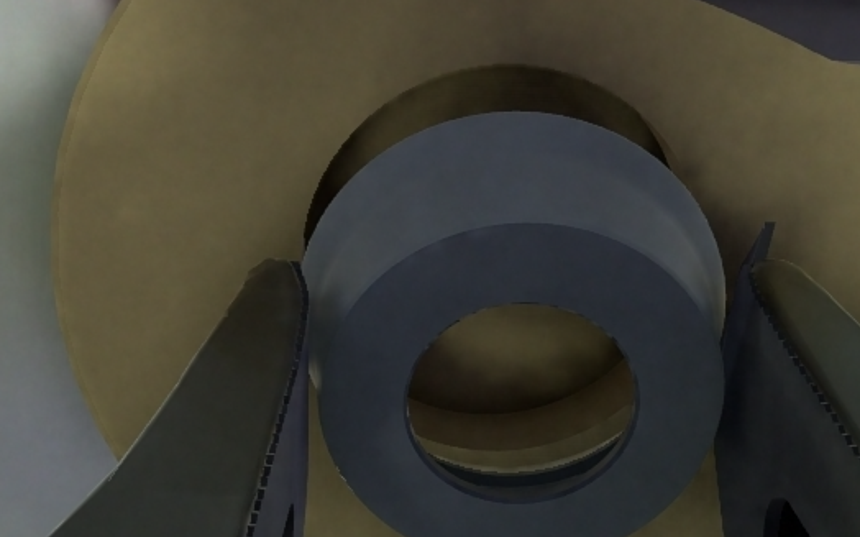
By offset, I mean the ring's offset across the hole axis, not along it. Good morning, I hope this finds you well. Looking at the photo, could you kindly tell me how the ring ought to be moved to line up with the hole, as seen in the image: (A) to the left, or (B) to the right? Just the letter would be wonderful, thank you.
B

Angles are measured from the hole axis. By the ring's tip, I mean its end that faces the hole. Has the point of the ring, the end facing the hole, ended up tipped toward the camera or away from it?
Toward the camera

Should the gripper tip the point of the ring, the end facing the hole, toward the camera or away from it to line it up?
Away from it

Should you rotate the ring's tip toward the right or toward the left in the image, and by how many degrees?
Toward the left, 6°

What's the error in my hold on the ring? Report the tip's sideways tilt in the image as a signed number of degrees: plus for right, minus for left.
6°
